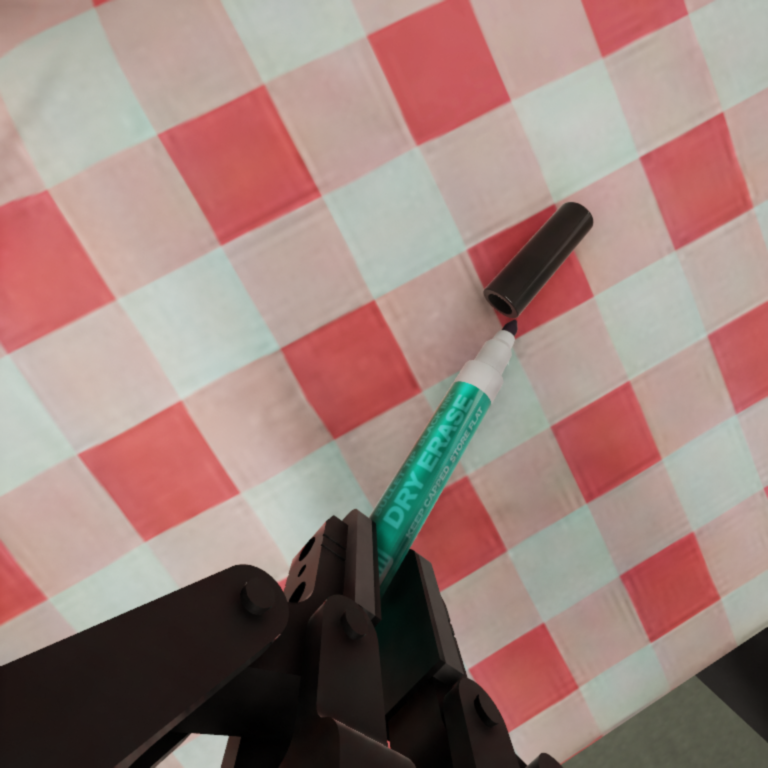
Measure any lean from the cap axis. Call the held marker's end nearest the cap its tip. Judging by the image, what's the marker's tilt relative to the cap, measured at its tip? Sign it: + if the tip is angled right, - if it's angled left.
-8°

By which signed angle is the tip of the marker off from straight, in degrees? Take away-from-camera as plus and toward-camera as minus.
+20°

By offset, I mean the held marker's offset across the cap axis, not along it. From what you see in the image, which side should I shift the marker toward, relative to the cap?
The left

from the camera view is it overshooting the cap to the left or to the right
to the right

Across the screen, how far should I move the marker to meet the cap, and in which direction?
8.4 mm to the left
